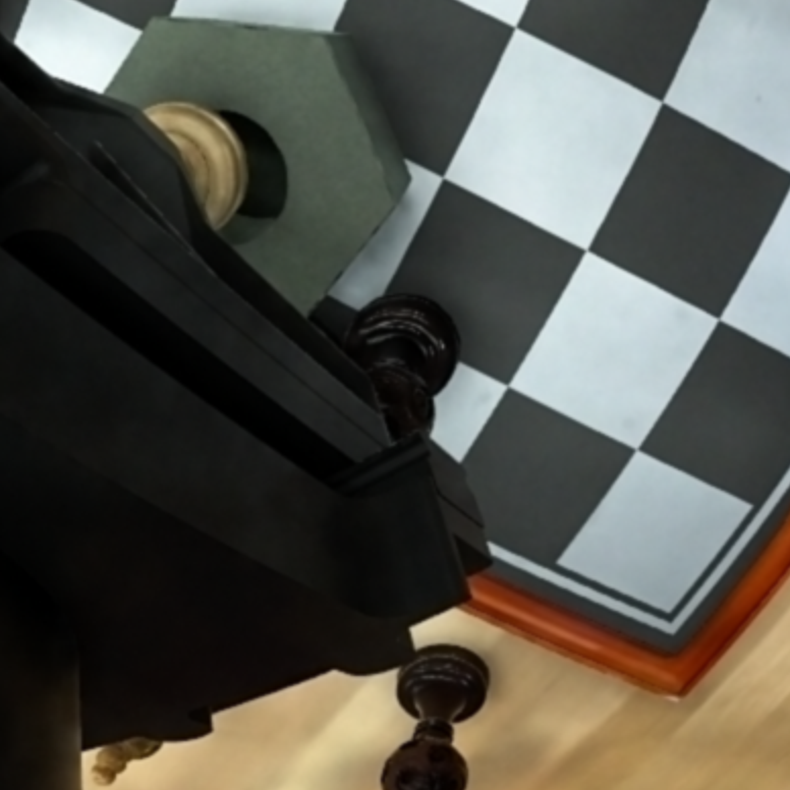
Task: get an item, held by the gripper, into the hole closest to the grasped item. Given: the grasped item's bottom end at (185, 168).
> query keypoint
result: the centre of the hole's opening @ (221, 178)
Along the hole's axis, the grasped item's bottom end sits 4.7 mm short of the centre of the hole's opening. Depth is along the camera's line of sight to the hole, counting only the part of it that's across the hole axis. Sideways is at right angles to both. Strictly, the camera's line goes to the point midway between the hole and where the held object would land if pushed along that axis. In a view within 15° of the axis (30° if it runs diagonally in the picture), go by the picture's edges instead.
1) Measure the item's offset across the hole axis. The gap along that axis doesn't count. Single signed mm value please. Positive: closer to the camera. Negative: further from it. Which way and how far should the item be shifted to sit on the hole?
4.3
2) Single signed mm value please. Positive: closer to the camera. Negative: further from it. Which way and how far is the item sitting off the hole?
-4.3
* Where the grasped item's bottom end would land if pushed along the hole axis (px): (193, 164)
